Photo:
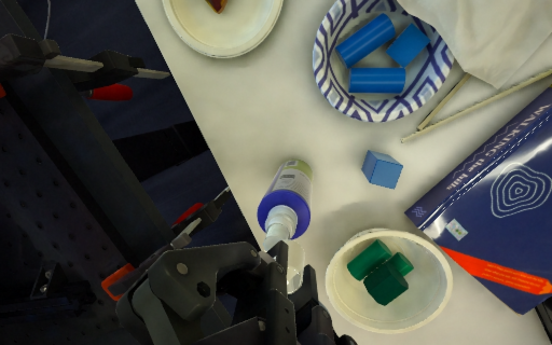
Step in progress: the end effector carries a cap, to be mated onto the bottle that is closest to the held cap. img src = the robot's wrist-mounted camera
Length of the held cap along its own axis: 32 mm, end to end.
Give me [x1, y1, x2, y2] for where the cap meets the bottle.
[230, 180, 340, 290]
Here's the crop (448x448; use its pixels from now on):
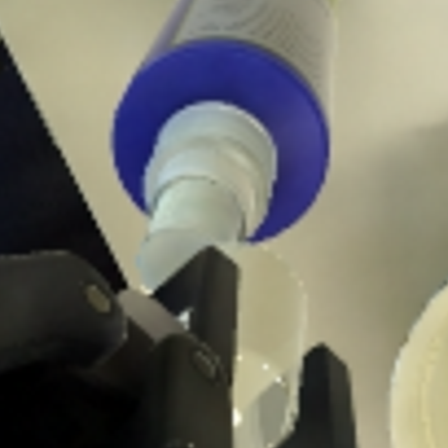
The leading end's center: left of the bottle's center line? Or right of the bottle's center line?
right
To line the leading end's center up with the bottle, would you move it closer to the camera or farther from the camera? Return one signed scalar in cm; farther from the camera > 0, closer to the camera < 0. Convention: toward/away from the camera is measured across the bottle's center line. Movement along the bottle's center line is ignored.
-0.3
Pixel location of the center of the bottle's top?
(182, 268)
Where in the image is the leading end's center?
(239, 303)
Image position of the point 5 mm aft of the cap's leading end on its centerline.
(238, 317)
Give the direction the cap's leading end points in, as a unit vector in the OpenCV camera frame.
[0.11, -0.22, 0.97]
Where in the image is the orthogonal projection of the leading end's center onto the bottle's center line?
(180, 274)
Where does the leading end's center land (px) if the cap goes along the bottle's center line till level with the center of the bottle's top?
(240, 297)
